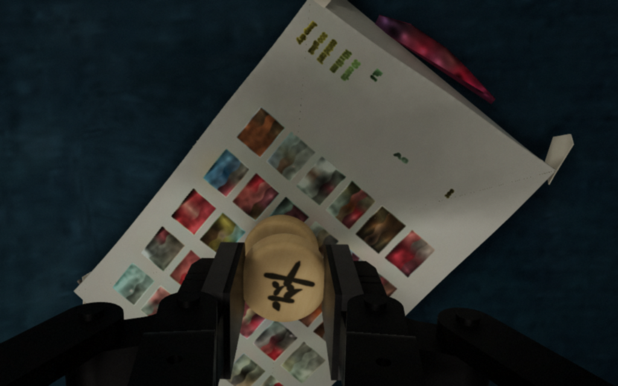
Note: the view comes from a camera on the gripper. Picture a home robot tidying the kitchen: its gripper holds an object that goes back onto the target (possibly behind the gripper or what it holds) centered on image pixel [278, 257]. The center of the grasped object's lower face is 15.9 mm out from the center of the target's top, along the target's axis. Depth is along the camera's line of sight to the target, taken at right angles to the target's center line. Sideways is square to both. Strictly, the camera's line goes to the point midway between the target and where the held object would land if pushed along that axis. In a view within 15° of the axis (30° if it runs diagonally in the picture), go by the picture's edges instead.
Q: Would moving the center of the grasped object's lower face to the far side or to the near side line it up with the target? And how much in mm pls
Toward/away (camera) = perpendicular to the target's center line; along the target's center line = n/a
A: far side, 3.9 mm

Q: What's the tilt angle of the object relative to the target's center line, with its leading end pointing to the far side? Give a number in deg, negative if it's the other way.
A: 0

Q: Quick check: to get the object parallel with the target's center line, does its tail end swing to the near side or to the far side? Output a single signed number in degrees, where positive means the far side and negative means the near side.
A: 0

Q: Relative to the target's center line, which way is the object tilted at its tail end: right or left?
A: right

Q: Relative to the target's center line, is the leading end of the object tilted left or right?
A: left

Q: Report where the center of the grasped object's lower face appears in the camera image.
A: [284, 270]

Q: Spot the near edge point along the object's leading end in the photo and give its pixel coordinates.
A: [303, 236]

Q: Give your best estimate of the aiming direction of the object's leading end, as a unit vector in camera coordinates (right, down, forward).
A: [-0.03, -0.31, 0.95]

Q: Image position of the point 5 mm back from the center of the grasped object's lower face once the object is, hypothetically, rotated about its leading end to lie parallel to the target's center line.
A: [281, 276]

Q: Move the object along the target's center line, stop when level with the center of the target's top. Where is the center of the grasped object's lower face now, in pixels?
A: [293, 253]
